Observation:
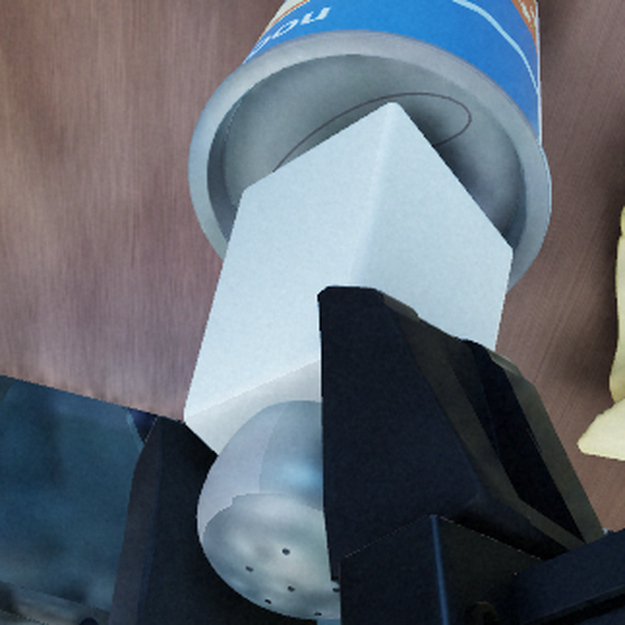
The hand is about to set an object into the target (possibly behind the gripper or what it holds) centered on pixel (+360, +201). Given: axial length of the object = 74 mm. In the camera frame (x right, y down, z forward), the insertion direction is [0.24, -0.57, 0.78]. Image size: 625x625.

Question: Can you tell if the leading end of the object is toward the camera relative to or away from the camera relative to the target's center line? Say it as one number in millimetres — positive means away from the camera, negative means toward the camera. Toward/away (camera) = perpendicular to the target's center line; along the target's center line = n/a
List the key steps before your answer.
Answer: Leading end at [375, 219], target at [360, 201]
Gap along the axis ≈ 3.4 mm
Pushed straight in, it lands at [378, 208]
Its miss has a component of 2.4 px away from the camera
Scale that way ≈ 4.42 px/mm
Offset = 2.4 / 4.42 = 0.5 mm
So: 0.5
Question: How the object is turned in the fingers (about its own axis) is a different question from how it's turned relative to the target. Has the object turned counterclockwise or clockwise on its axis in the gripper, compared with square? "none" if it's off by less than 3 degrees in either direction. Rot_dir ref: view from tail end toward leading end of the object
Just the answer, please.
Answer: clockwise
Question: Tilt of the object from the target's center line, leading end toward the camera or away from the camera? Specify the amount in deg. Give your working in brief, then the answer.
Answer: If it were straight, the object would be seen about 37° from end-on
It's seen about 36° from end-on
Its tail end leans 37 - 36 = 1° toward the camera, so its leading end points away from the camera
So: away, 1 degree
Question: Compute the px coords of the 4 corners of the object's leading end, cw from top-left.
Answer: [240, 189], [395, 95], [516, 251], [358, 322]
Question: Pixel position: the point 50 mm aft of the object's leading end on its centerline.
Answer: [326, 428]
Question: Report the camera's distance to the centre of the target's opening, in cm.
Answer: 16.3 cm
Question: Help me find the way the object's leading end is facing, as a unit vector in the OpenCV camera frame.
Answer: [0.25, -0.56, 0.79]
